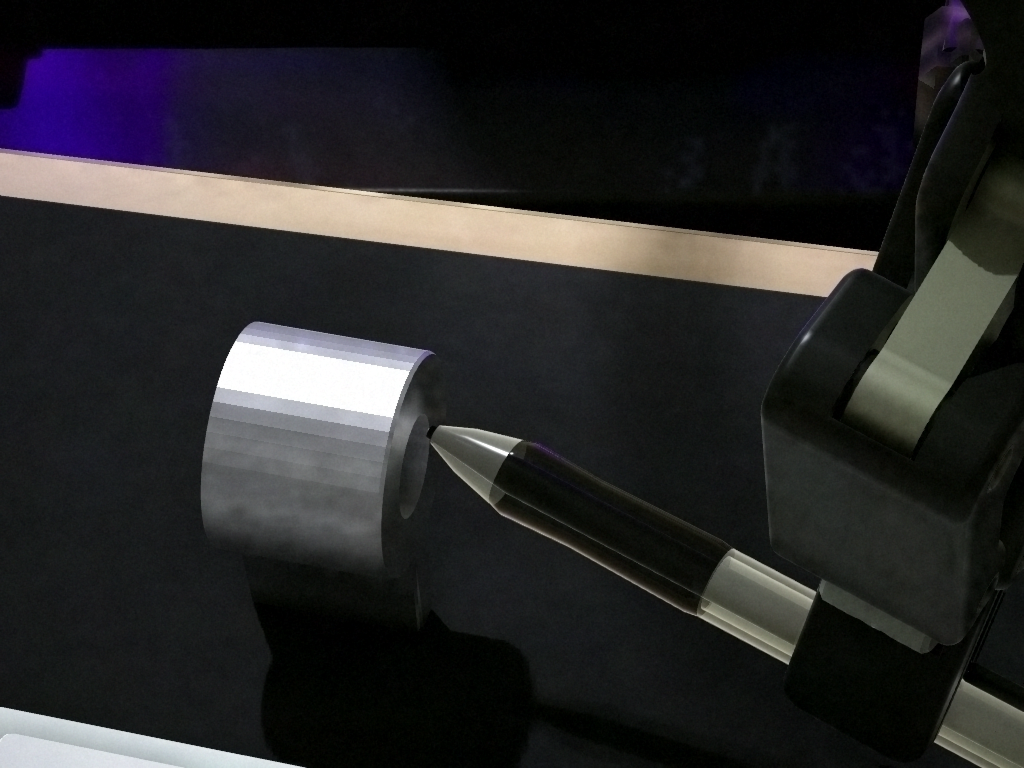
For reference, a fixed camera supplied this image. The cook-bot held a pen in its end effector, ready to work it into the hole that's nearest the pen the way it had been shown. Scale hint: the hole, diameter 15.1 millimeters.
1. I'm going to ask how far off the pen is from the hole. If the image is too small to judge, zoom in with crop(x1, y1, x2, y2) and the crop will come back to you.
crop(380, 280, 720, 620)
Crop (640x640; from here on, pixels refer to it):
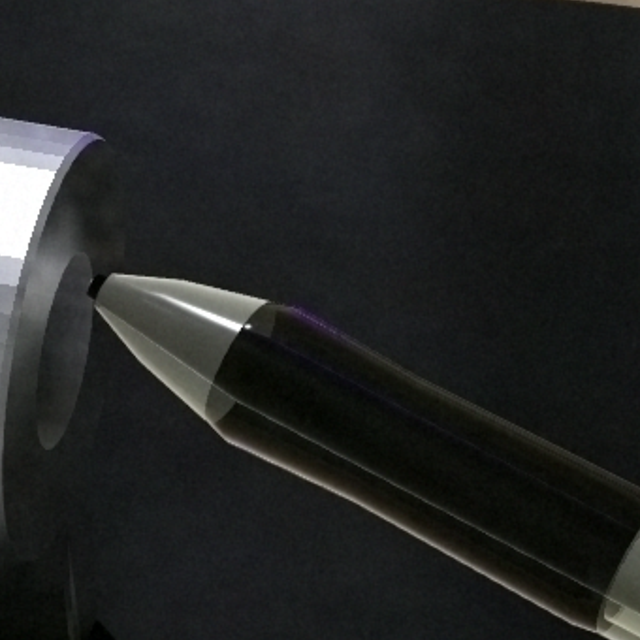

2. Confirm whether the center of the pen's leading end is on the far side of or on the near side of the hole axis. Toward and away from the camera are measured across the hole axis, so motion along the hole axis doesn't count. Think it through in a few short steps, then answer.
Leading end at [88, 283], hole at [65, 350]
Gap along the axis ≈ 0.3 mm
Pushed straight in, it lands at [84, 282]
Its miss has a component of 7.7 px to the far side
Scale that way ≈ 3.03 px/mm
Offset = 7.7 / 3.03 = 2.5 mm
Final answer: far side

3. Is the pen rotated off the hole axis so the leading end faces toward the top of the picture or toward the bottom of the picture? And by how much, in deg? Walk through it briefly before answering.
Leading end at [88, 283]
30 mm back along its center line: [429, 462]
If it were straight, that would be at [471, 350]
The difference has a component of 117.3 px toward the bottom of the picture
At about 13.34 px/mm, that's 117.3 / 13.34 = 8.8 mm
Its back end leans asin(8.8 / 30) = 17° that way, so its leading end points toward the top of the picture
Final answer: 17 deg up

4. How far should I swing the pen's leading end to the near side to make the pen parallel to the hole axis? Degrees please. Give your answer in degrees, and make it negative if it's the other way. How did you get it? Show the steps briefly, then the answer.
If it were straight, the pen would be seen about 77° from end-on
It's seen about 74° from end-on
Its back end leans 77 - 74 = 3° to the near side, so its leading end points to the far side
Final answer: +3

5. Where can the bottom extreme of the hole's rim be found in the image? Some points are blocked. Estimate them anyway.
[47, 450]

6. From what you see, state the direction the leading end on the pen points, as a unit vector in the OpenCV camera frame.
[-0.86, -0.44, 0.26]

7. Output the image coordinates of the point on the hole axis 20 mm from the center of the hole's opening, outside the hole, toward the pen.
[320, 395]

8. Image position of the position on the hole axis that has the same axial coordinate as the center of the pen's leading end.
[68, 351]
